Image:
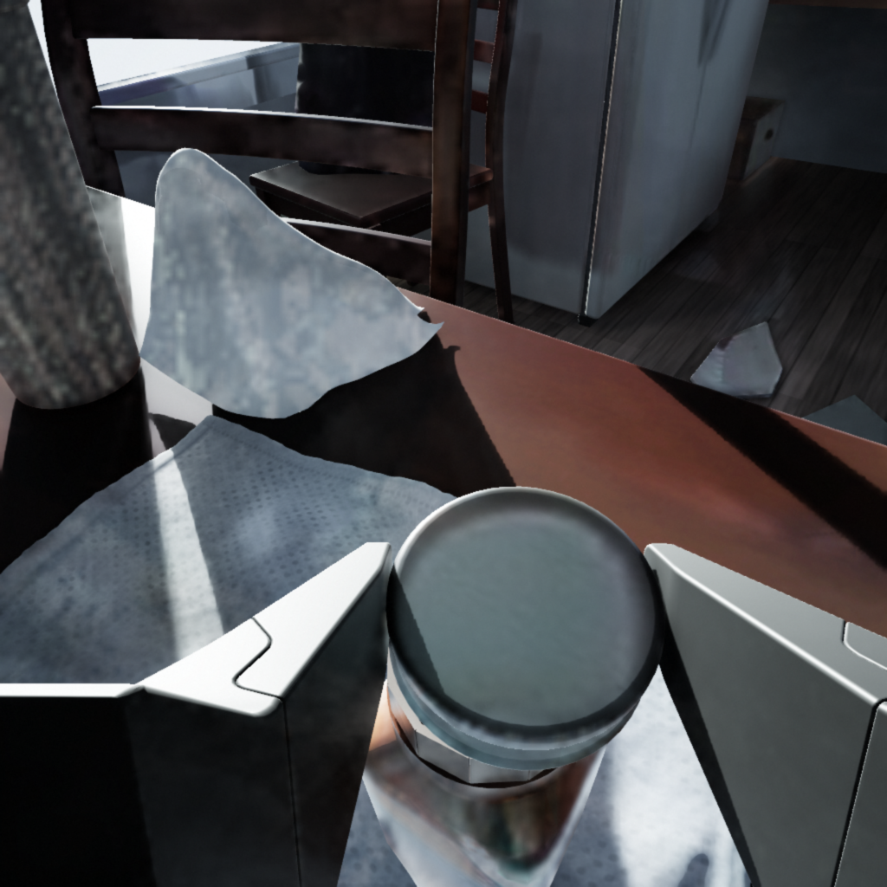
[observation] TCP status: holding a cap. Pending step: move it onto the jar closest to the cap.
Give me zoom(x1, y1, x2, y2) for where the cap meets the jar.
zoom(270, 367, 790, 887)
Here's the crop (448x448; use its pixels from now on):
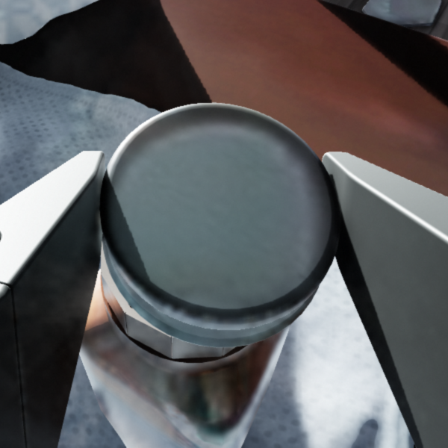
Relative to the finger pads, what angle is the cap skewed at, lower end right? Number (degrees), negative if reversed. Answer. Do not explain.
-1
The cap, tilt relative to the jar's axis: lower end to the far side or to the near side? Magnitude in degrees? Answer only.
Far side, 8 degrees
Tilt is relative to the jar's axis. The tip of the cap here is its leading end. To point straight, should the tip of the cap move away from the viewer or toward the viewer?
toward
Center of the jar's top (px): [189, 246]
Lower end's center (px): [212, 228]
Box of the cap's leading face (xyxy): [101, 135, 325, 348]
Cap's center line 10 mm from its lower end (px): [217, 203]
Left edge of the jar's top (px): [100, 239]
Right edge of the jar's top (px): [281, 254]
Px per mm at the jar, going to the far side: 4.5
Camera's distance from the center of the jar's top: 11.8 cm
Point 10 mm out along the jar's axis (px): [190, 217]
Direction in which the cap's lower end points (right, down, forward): [0.00, 0.66, 0.75]
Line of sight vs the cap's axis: 26 degrees
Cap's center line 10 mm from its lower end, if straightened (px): [215, 196]
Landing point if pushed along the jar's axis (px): [211, 247]
